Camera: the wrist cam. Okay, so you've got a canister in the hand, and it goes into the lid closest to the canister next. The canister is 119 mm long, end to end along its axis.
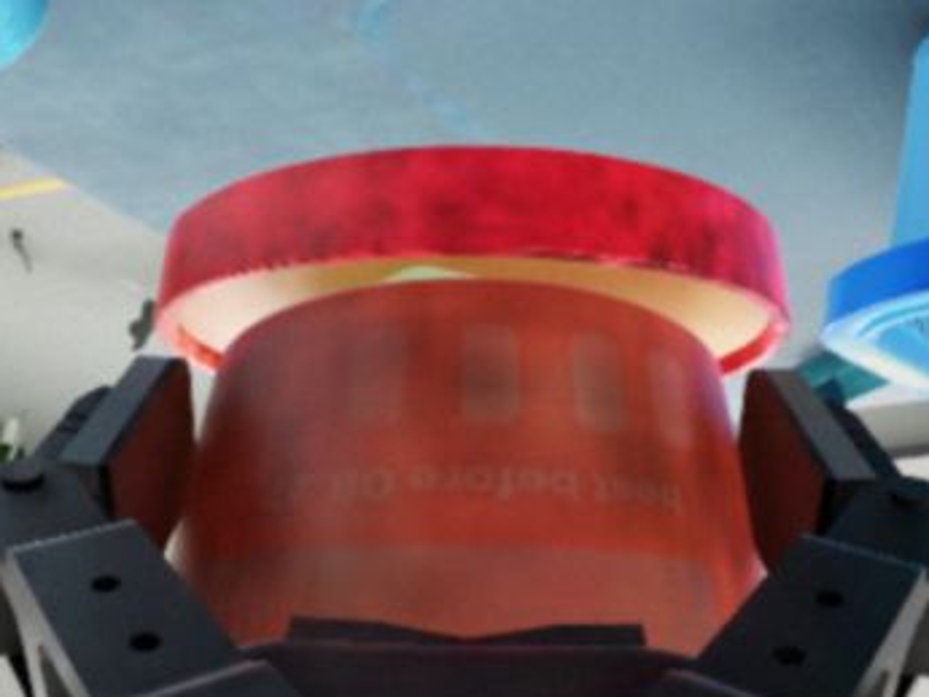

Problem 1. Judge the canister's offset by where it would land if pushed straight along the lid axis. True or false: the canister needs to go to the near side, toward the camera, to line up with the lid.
False

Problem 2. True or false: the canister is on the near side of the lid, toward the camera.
True

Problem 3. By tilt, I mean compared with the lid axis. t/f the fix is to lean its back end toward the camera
false

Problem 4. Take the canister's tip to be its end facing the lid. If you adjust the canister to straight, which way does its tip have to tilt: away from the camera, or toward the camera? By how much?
Toward the camera, 11 degrees

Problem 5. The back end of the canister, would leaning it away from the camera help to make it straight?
Yes
